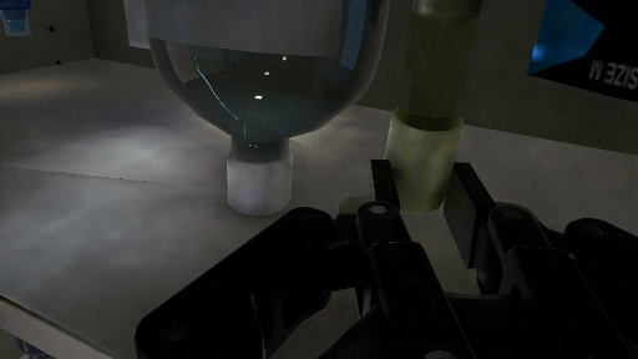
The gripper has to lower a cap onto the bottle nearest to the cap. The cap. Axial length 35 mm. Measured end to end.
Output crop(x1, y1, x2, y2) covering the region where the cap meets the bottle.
crop(340, 80, 500, 240)
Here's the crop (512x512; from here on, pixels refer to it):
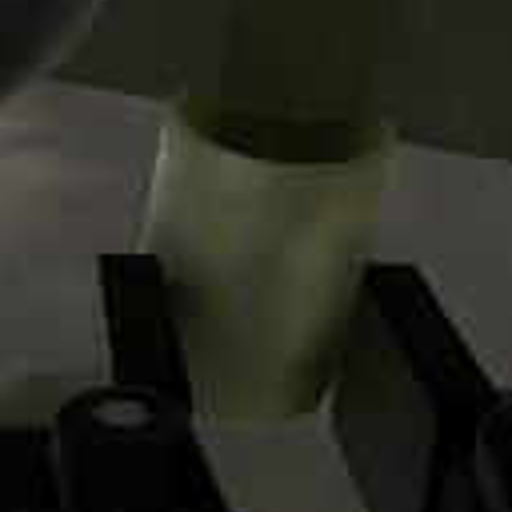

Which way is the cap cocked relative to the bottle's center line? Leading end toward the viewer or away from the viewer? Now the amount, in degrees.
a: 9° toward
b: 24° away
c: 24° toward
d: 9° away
a

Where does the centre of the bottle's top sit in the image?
(286, 93)

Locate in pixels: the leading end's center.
(282, 116)

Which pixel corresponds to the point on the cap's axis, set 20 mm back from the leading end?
(252, 271)

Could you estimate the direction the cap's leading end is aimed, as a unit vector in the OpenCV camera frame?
[0.04, -0.82, -0.57]

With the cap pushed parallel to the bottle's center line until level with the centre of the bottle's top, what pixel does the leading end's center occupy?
(286, 92)

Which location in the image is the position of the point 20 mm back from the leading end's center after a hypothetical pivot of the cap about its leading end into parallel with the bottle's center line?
(255, 283)
